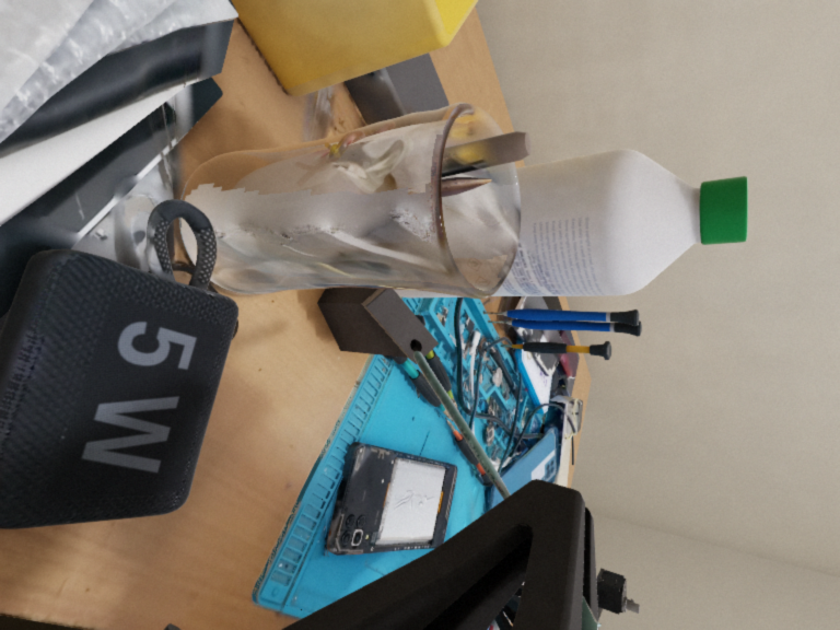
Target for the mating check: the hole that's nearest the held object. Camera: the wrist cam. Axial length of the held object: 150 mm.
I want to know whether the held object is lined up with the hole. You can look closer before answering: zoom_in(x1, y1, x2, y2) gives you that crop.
zoom_in(360, 310, 470, 420)
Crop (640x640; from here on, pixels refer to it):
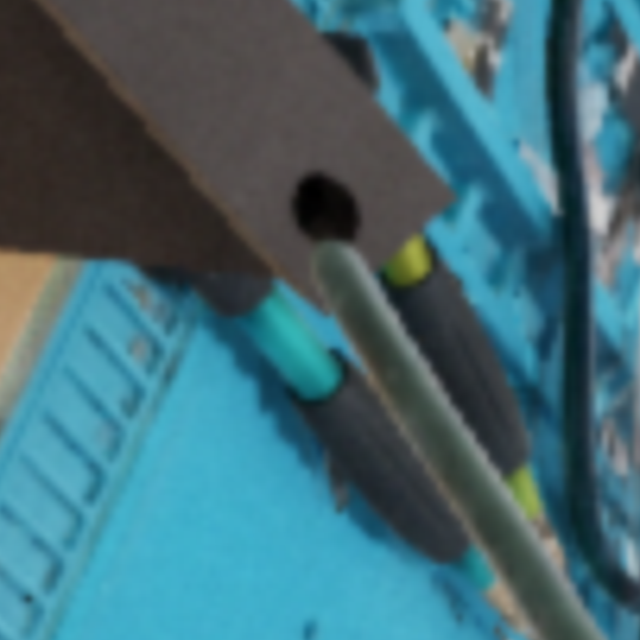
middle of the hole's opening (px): (326, 211)
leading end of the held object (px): (331, 260)
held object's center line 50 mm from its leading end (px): (511, 552)
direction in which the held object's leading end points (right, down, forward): [-0.25, -0.32, 0.91]
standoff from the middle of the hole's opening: 29.0 mm
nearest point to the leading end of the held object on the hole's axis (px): (401, 260)
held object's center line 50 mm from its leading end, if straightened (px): (499, 381)
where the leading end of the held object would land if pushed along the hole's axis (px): (263, 211)
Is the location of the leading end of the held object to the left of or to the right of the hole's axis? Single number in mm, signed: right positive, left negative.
-6.2
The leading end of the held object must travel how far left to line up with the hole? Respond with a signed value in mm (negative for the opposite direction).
-6.2
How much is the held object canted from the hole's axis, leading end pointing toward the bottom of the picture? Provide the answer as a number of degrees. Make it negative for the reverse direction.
-14.1
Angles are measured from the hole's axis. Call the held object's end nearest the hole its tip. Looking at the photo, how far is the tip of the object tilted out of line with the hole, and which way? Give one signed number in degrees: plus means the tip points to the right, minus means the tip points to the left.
-1.5°
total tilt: 14.2°
